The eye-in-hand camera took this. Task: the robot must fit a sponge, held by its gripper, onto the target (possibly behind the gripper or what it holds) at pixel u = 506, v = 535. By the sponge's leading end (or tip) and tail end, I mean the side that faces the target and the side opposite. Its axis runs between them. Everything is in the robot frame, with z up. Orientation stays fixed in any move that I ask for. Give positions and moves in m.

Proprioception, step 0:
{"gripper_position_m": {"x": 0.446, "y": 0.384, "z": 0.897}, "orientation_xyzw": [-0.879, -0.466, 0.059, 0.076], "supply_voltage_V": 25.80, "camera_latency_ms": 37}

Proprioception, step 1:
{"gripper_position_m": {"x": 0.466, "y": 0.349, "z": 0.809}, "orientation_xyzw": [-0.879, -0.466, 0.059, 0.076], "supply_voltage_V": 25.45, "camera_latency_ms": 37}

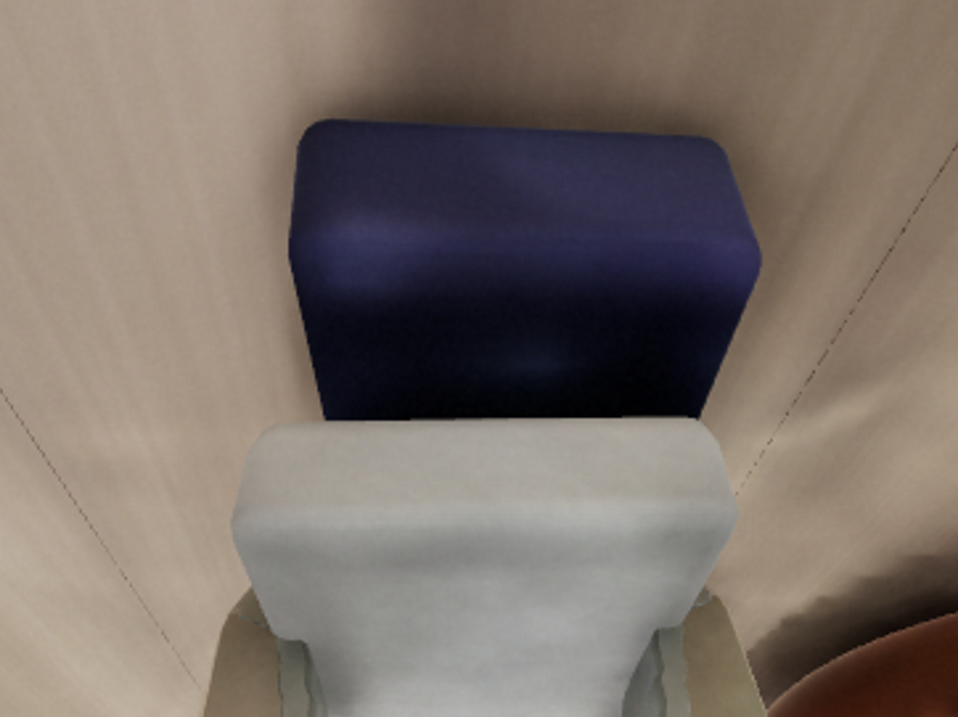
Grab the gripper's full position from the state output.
{"x": 0.466, "y": 0.349, "z": 0.809}
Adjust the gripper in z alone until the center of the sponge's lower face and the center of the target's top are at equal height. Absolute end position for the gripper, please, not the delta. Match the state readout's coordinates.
{"x": 0.466, "y": 0.349, "z": 0.798}
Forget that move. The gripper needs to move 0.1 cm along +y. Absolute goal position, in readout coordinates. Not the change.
{"x": 0.466, "y": 0.350, "z": 0.809}
